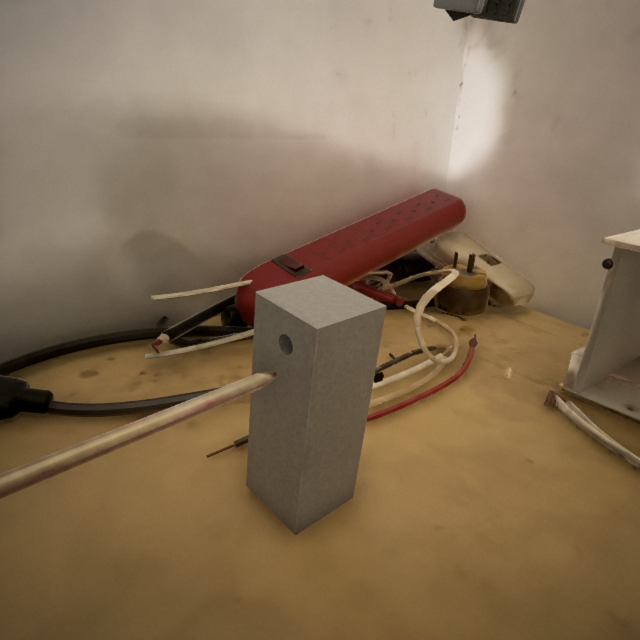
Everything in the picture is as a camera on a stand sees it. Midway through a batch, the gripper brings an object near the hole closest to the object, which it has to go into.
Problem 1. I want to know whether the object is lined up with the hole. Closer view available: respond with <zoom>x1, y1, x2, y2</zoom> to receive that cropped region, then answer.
<zoom>190, 310, 310, 430</zoom>
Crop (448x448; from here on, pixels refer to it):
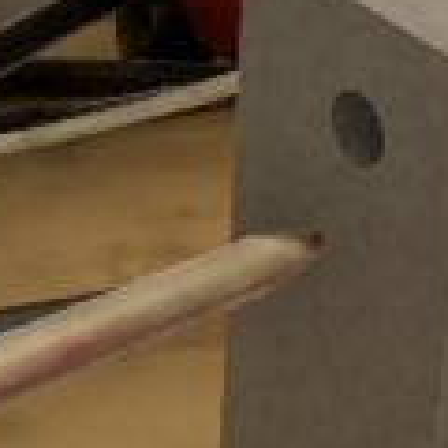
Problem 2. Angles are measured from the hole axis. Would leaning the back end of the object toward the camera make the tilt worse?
Yes
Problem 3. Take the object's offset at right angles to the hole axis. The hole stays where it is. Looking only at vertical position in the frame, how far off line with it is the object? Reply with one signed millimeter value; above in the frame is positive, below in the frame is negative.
-9 mm
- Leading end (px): [317, 240]
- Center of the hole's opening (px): [357, 128]
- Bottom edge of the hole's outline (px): [371, 167]
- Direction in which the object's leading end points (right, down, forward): [0.66, -0.22, 0.71]
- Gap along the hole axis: 8 mm
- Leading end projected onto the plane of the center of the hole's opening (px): [377, 217]
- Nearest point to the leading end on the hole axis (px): [297, 149]
